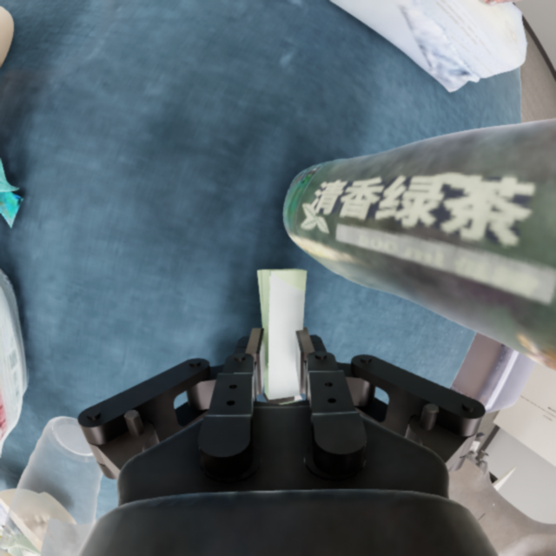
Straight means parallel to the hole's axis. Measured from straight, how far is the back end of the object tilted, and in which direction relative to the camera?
7°, away from the camera
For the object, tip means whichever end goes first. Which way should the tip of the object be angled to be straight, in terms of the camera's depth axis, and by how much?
Away from the camera, 7°
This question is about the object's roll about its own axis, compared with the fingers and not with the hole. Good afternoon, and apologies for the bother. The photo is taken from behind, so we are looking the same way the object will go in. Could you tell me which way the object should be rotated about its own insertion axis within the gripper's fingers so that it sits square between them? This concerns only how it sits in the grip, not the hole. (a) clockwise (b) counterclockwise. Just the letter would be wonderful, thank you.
a
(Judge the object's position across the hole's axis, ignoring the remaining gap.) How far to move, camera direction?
2.3 mm away from the camera.
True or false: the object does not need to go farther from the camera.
False
